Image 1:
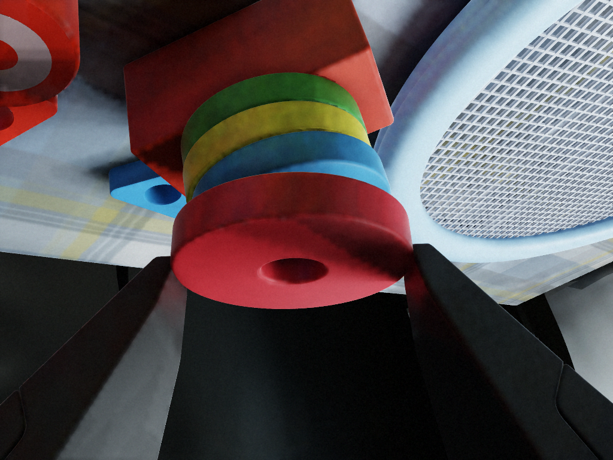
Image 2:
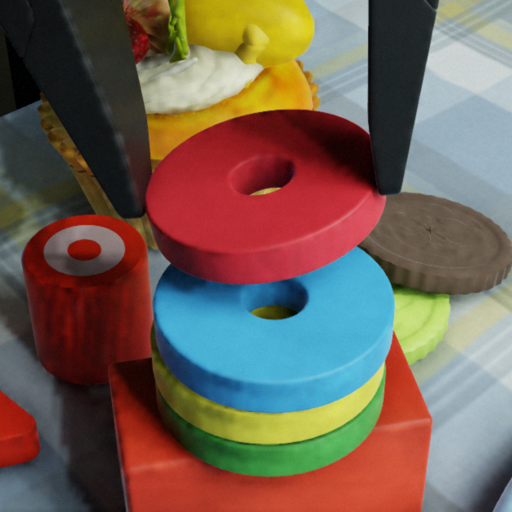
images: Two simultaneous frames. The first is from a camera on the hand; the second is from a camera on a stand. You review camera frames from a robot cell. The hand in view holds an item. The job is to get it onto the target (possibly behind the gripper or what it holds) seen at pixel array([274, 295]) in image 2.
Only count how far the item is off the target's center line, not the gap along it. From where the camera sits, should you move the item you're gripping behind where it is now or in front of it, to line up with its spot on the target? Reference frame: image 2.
In front

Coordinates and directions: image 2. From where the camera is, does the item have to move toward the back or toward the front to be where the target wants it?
front

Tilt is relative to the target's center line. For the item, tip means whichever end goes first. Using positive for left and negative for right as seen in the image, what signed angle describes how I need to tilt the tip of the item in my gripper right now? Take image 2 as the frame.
11°

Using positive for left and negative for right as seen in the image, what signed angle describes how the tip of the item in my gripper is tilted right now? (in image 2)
-11°

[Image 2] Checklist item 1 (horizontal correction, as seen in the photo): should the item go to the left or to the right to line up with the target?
Right

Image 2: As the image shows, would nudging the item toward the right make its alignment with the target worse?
No

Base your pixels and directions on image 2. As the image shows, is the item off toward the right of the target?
No
